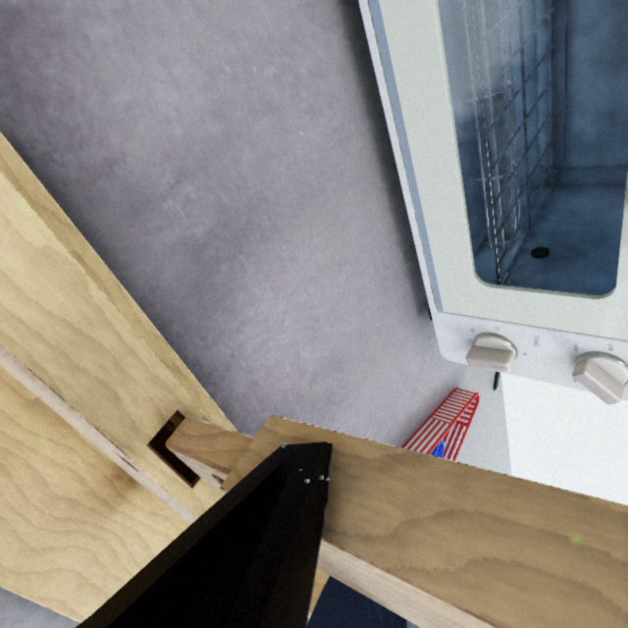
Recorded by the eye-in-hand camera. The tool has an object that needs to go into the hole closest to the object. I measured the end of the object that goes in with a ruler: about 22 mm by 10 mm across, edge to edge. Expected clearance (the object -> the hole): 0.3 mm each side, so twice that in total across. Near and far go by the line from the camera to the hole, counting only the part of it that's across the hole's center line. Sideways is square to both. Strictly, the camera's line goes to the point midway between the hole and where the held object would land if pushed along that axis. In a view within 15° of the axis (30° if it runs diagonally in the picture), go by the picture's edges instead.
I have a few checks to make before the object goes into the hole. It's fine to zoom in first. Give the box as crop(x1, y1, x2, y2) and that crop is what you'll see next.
crop(70, 268, 430, 628)
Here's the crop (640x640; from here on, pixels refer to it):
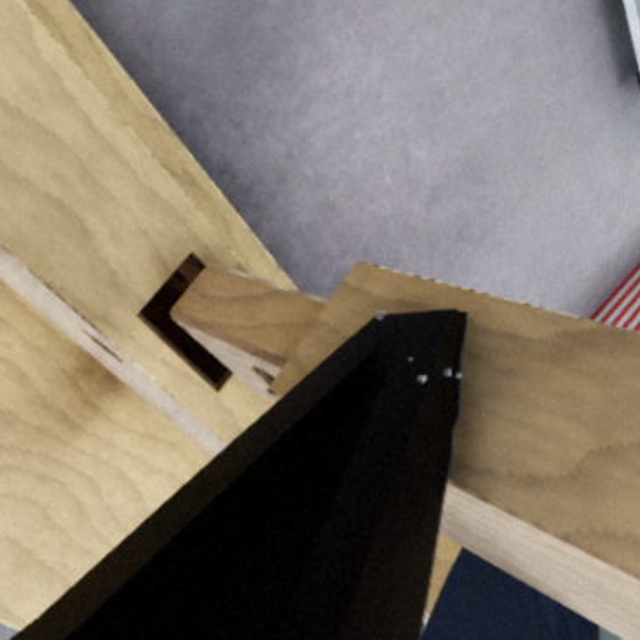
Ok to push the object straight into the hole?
No. Swing the object's back end 3.1 degrees down in the image and 10.7 degrees away from the camera, pivoting on its leading end. Shift the object 0.0017 m down in the image. Then guide it straight in.
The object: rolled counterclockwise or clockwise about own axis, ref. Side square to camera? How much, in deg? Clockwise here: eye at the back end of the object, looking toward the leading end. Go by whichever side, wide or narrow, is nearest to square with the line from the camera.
clockwise, 15.4 degrees
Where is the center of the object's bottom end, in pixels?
(231,326)
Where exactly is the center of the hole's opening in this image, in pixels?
(205,324)
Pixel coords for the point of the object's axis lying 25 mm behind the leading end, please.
(327,367)
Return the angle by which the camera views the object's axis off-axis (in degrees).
34.2 degrees
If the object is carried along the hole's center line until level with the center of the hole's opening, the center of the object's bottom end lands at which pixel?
(211,315)
